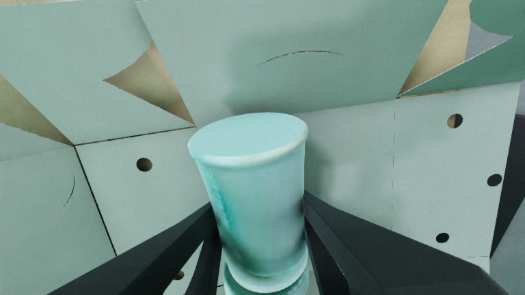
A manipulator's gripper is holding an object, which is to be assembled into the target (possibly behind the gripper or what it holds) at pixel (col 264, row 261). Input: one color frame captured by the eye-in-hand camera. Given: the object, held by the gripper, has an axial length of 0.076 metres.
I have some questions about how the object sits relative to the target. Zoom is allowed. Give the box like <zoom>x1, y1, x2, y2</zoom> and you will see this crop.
<zoom>190, 65, 420, 295</zoom>
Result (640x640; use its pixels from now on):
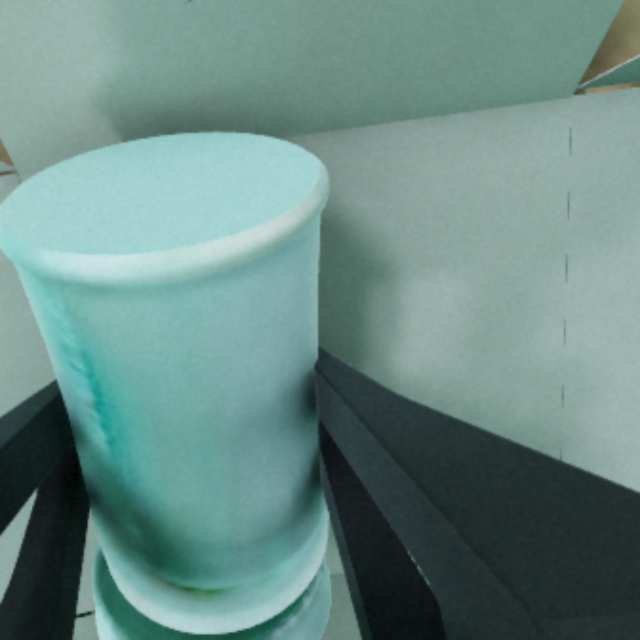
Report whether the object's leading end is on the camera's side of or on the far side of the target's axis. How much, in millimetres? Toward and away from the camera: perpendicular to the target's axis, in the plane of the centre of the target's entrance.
Camera's side, 3.1 mm
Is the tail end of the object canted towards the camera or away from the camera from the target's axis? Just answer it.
Towards
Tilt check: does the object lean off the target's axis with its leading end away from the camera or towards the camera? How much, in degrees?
Away, 11°
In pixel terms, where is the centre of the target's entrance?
(206, 546)
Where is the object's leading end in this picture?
(214, 515)
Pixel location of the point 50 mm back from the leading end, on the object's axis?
(183, 320)
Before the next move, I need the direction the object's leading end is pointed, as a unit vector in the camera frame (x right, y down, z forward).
[0.12, 0.89, 0.43]
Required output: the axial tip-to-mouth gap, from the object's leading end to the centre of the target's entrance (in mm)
10.3 mm
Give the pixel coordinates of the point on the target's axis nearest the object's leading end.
(200, 507)
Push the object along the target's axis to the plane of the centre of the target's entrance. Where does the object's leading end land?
(220, 555)
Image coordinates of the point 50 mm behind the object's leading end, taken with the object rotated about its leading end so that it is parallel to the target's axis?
(182, 296)
